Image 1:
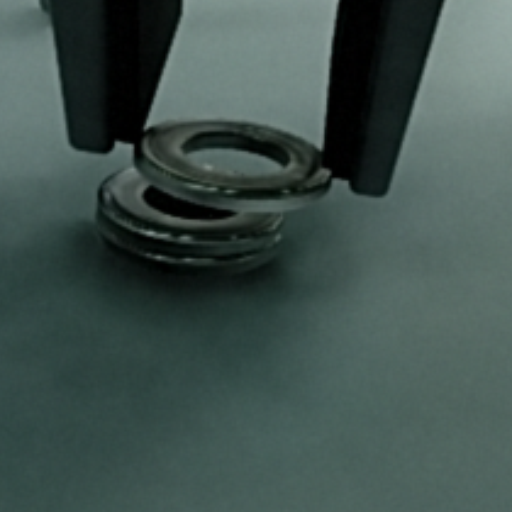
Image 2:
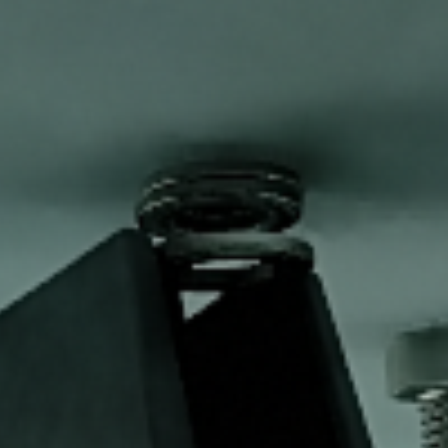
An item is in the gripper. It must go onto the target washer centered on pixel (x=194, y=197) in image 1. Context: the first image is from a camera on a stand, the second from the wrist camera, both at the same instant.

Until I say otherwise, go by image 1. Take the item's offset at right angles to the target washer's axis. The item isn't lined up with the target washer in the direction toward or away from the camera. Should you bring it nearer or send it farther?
Farther
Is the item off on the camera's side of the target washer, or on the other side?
the camera's side
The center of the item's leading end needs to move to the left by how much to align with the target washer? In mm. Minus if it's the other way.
3.9
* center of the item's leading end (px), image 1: (235, 170)
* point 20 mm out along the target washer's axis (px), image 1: (207, 12)
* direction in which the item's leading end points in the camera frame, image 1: [-0.22, 0.84, 0.49]
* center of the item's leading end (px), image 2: (226, 255)
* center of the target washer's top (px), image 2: (219, 221)
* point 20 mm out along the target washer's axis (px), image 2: (226, 393)
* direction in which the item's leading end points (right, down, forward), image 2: [-0.06, -0.94, 0.32]
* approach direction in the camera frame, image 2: [-0.05, -0.95, 0.32]
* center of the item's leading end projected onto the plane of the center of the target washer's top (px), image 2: (223, 205)
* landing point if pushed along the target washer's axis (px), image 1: (230, 220)
